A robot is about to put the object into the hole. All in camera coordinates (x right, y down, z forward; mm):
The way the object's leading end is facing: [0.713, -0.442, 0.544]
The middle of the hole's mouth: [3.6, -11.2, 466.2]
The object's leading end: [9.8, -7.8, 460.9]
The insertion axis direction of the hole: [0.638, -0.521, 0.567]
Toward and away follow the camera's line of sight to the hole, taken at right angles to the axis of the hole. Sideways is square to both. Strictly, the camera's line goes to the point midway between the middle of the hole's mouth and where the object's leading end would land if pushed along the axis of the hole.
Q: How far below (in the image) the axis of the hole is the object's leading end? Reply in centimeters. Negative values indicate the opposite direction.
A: 0.66
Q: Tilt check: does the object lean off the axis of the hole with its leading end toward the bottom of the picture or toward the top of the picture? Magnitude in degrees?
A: down, 6°
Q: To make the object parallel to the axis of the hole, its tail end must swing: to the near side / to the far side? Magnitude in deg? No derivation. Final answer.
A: near side, 1°
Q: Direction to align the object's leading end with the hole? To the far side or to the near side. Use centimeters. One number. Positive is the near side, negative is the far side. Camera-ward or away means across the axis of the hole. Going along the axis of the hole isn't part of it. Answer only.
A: -0.59
